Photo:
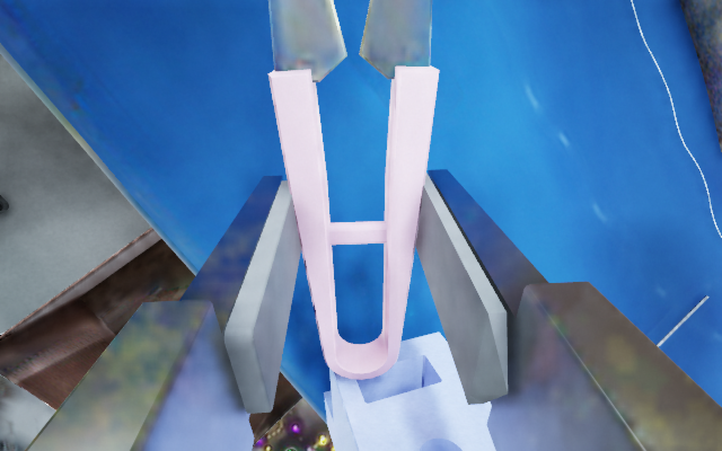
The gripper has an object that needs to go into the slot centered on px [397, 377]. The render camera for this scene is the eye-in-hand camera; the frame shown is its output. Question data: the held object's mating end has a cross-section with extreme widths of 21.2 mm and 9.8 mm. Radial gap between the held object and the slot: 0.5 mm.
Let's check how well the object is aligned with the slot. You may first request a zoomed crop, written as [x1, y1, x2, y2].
[170, 21, 600, 451]
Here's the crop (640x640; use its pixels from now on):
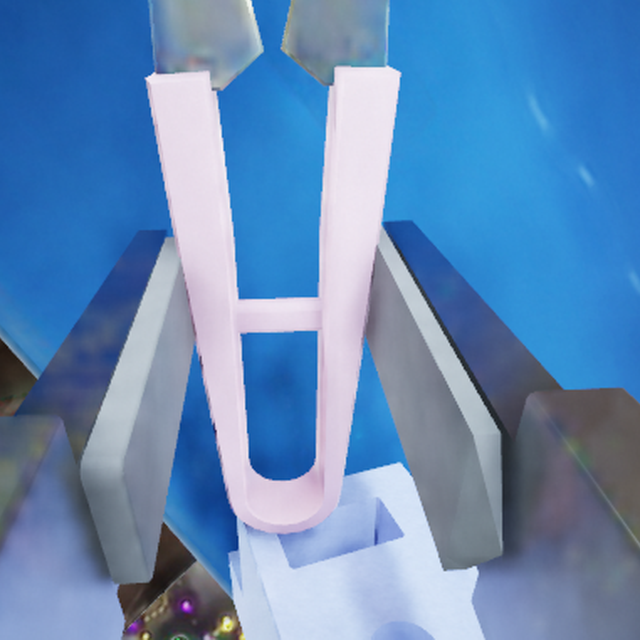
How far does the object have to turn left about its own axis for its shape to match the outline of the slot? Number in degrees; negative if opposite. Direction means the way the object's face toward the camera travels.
-16
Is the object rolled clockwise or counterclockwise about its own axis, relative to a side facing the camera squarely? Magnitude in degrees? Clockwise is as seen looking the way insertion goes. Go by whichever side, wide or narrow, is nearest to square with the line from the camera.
1° counterclockwise
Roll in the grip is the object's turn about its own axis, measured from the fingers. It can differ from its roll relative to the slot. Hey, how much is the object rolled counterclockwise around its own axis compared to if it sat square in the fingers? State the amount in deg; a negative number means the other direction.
-1
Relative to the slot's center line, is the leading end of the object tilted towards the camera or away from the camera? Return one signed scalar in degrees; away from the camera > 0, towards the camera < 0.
8
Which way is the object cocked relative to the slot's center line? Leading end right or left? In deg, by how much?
1° left
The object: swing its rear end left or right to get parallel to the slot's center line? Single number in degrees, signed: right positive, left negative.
-1
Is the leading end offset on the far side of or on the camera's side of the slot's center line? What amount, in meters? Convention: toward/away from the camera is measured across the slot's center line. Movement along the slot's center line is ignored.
0.002 m to the far side
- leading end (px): [284, 512]
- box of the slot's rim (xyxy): [273, 496, 406, 570]
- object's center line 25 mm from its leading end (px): [281, 411]
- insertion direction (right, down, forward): [0.03, 0.93, 0.38]
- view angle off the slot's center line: 44°
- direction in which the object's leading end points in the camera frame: [0.02, 0.87, 0.50]
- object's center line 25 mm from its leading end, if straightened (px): [280, 399]
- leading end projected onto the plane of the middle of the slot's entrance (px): [284, 522]
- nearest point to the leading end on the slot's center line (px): [338, 520]
